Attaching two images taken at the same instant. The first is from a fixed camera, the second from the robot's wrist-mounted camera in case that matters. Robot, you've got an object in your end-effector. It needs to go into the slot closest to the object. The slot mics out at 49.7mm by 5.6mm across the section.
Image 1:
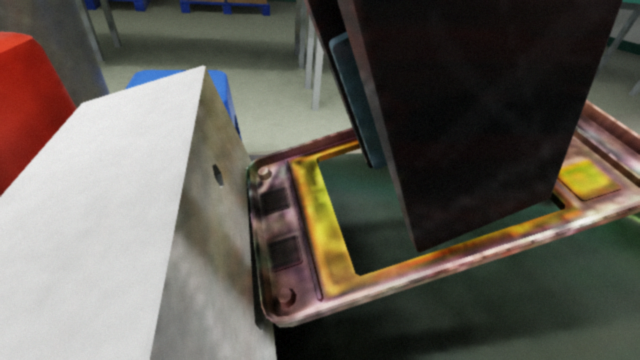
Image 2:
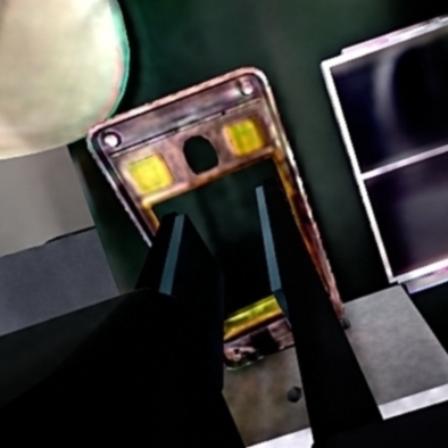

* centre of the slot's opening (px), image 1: (253, 232)
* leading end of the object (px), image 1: (255, 232)
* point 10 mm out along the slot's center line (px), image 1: (290, 220)
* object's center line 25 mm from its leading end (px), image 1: (347, 202)
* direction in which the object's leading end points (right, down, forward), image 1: [-0.95, 0.31, -0.01]
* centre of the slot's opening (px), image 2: (287, 342)
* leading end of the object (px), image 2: (287, 341)
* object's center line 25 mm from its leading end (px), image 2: (264, 293)
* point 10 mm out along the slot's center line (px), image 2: (278, 324)
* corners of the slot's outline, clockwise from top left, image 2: (226, 356), (347, 316), (351, 327), (226, 369)
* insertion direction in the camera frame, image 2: [0.33, 0.85, 0.40]
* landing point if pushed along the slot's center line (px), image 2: (287, 342)
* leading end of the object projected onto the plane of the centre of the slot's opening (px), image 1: (253, 233)
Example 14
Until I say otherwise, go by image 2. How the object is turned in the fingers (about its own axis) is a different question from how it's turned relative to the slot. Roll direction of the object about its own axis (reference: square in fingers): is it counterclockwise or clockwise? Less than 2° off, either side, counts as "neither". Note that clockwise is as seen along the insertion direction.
counterclockwise
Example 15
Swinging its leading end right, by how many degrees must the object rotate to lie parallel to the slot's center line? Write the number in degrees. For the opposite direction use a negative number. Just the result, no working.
0
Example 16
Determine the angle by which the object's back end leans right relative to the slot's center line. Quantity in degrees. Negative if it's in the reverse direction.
0
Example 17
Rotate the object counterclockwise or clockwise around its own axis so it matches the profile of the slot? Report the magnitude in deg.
8° clockwise
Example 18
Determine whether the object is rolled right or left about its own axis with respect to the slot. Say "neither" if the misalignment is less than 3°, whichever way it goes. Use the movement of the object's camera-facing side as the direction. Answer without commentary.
right
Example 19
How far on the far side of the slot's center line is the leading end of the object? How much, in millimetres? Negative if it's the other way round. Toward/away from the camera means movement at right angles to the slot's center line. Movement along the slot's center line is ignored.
0.1
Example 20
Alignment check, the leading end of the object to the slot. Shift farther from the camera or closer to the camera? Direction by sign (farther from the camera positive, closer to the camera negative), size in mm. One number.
-0.1
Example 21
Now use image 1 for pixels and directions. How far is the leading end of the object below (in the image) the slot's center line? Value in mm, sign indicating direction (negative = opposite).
0.2
